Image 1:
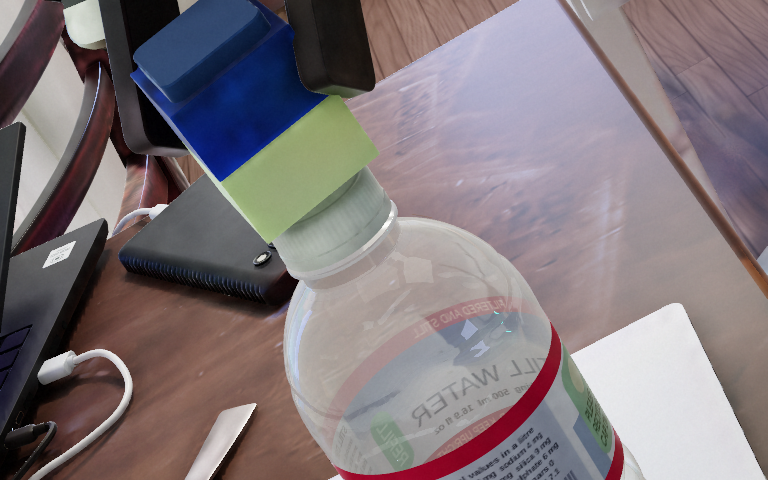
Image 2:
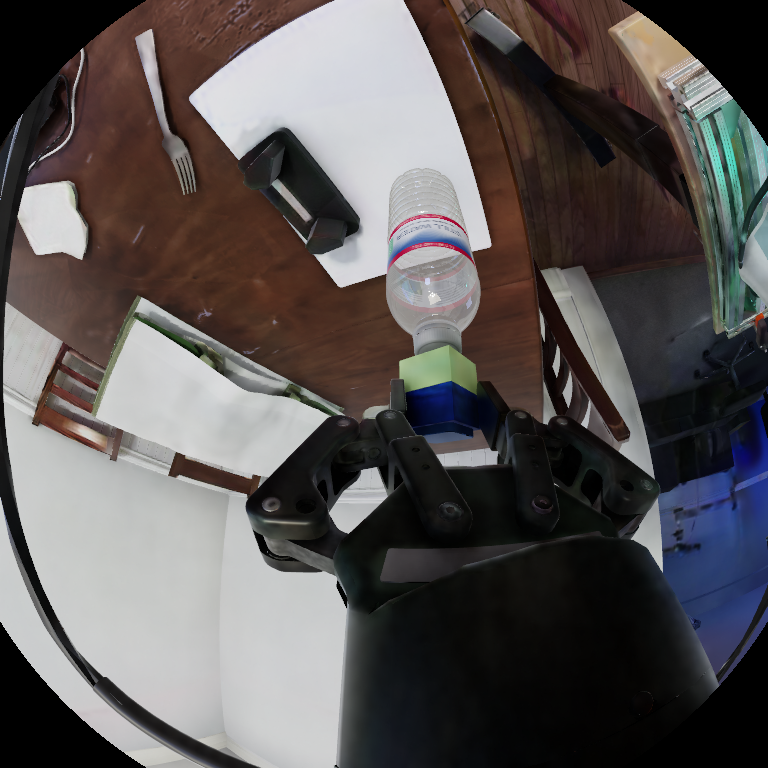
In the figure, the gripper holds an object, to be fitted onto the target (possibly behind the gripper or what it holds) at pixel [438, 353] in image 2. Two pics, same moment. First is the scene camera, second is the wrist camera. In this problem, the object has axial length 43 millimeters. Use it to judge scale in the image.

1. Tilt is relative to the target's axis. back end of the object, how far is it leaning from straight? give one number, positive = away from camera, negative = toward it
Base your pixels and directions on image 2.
+8°
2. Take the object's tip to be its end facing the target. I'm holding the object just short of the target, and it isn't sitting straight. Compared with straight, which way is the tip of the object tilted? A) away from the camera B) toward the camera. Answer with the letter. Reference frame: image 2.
B
